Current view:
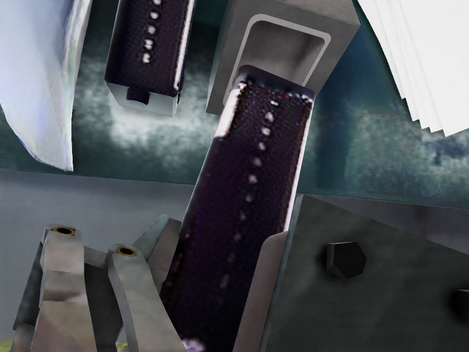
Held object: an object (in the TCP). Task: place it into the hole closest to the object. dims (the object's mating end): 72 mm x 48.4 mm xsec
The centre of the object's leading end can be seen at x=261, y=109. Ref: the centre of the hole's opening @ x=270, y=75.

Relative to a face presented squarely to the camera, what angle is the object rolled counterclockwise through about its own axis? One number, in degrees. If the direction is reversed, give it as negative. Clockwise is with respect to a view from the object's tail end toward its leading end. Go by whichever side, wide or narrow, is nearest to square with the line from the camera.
-8
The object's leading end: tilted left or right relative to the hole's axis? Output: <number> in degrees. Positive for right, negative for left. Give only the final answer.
14
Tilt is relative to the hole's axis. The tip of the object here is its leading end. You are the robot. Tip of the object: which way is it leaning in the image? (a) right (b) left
a
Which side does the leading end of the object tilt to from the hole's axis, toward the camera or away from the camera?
Toward
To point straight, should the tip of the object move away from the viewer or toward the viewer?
away
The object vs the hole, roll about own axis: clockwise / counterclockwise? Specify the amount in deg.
0°
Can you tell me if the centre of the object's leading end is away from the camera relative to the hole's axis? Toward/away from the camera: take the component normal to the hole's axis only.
Yes
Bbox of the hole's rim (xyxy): [224, 17, 327, 118]
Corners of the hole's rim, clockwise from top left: x=254, y=17, x=327, y=39, x=283, y=118, x=224, y=104
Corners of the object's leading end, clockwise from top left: x=243, y=59, x=316, y=90, x=274, y=146, x=218, y=124
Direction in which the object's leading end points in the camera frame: [0.26, -0.85, 0.45]
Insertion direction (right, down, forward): [0.04, -0.80, 0.59]
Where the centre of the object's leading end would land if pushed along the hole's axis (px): x=260, y=83
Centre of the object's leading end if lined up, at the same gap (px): x=272, y=101
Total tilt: 16°
